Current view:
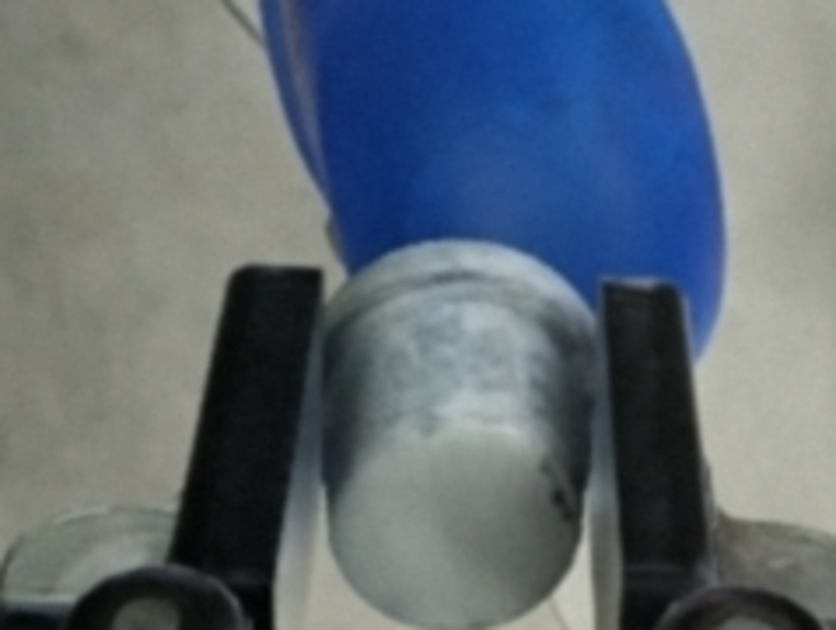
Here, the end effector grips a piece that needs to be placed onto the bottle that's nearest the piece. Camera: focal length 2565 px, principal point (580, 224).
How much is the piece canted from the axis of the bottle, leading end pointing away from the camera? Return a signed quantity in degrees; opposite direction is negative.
-4

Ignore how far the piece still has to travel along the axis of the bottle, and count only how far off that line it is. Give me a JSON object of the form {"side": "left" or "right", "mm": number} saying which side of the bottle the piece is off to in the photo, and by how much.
{"side": "left", "mm": 11}

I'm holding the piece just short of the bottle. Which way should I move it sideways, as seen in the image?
Right.

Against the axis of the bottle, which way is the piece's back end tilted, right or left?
left

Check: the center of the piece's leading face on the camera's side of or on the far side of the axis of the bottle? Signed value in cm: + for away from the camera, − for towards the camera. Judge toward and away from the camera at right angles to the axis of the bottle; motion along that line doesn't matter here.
-0.8

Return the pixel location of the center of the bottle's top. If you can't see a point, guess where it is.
(557, 296)

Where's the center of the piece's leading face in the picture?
(456, 375)

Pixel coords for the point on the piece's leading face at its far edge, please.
(496, 502)

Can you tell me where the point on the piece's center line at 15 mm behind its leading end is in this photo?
(455, 467)

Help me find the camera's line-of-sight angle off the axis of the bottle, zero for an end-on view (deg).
22

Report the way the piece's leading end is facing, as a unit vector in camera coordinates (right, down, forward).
[-0.04, -0.42, 0.91]

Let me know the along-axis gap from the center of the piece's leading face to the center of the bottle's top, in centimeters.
3.0

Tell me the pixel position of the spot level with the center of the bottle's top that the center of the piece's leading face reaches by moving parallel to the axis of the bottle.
(428, 251)

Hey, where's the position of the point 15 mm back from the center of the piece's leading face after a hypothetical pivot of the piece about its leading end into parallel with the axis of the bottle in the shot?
(473, 450)
